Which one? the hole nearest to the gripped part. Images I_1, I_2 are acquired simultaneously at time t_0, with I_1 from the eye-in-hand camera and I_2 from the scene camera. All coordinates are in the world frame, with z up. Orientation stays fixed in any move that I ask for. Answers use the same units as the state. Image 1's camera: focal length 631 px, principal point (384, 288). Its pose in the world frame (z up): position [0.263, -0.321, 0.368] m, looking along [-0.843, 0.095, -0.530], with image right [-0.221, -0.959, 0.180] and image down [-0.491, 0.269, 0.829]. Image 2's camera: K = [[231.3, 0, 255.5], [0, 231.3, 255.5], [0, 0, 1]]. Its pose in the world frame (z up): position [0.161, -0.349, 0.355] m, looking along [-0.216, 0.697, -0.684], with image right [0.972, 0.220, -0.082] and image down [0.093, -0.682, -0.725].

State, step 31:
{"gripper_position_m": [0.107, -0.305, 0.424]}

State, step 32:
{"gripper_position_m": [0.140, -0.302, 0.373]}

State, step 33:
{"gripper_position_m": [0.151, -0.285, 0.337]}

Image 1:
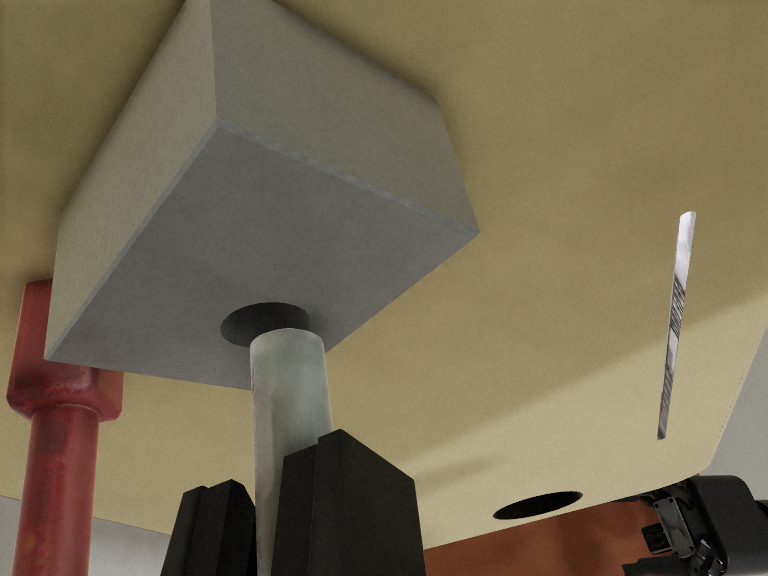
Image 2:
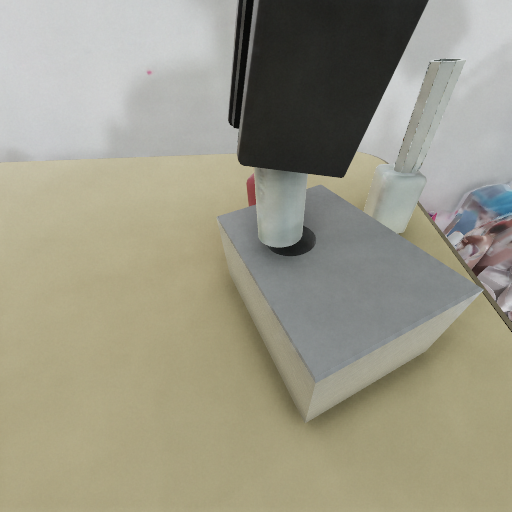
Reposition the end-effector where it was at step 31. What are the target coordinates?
[0.107, -0.305, 0.424]
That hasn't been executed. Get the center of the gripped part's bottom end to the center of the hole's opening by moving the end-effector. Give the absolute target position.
[0.154, -0.282, 0.334]
